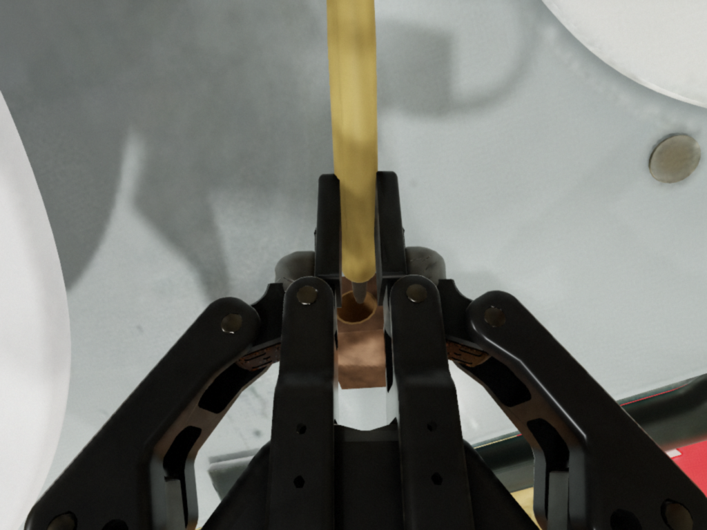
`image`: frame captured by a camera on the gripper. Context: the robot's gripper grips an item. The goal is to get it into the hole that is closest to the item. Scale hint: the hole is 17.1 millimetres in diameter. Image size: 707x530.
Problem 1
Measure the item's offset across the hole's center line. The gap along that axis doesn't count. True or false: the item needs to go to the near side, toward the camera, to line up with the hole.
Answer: True
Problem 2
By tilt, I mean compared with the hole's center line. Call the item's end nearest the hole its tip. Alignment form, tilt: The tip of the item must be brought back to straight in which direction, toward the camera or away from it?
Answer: The tip must be brought back 2° toward the camera.
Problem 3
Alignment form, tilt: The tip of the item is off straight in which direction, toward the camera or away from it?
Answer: The tip is off straight by 2° away from the camera.
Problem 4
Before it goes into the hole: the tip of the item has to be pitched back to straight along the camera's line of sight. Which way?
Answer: Toward the lens
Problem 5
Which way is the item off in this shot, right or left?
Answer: It's off to the right.
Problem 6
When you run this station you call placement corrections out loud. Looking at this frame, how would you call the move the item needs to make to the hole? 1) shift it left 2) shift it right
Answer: 1
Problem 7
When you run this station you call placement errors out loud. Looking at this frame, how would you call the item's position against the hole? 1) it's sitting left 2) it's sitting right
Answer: 2
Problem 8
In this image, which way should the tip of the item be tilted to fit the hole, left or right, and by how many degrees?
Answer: Right, 8 degrees
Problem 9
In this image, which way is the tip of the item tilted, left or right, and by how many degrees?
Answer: Left, 8 degrees
